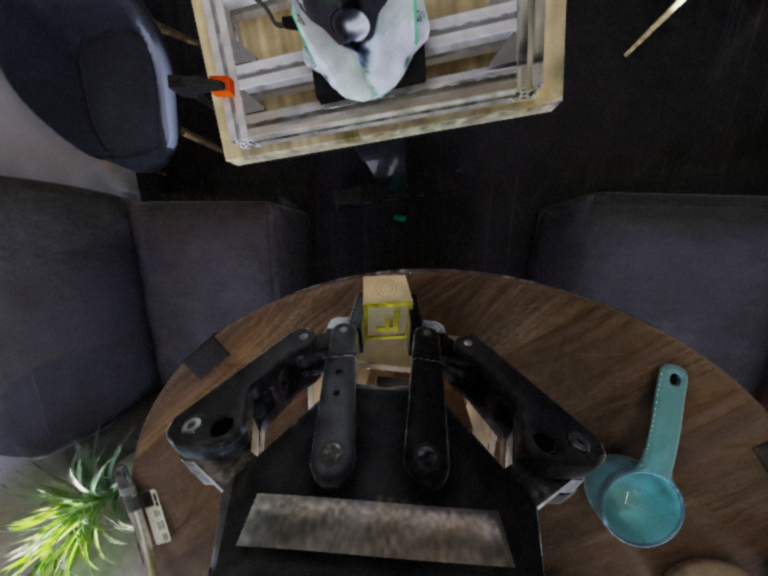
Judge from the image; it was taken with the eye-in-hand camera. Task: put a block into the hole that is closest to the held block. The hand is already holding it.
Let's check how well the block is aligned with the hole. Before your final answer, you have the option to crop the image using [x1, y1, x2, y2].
[280, 230, 520, 470]
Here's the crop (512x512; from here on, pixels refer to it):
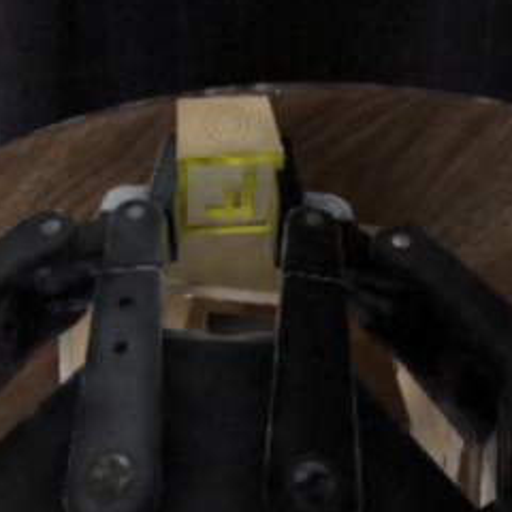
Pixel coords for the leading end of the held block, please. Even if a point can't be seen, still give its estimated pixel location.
x=223, y=197
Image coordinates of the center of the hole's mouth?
x=245, y=343
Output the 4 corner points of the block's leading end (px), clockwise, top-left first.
x=178, y=168, x=261, y=165, x=276, y=231, x=178, y=236
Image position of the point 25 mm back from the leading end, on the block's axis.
x=224, y=134
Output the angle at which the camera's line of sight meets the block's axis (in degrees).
46.9 degrees
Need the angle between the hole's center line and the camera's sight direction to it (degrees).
54.7 degrees
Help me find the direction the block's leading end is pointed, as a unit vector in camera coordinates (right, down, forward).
[0.00, 0.82, 0.57]
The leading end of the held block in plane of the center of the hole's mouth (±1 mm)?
No
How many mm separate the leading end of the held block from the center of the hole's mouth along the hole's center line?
55.8 mm
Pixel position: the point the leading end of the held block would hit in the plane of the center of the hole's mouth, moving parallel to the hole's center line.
x=218, y=350
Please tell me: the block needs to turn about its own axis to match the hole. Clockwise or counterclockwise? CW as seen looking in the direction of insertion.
Clockwise
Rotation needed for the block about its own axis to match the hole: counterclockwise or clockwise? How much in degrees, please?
Clockwise, 12.4 degrees
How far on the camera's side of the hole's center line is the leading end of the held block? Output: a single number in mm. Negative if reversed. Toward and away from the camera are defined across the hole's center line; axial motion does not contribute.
5.0
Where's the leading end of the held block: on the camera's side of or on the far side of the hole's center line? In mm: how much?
Camera's side, 5.0 mm
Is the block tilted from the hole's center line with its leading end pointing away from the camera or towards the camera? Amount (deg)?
Away, 23.2 degrees
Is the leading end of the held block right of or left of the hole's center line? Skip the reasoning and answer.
Left
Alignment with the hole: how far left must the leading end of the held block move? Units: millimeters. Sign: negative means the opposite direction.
-9.3
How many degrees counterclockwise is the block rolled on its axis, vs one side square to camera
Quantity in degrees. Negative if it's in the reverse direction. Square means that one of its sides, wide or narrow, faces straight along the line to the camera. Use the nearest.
4.9
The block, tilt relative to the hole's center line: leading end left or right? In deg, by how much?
Right, 0.4 degrees
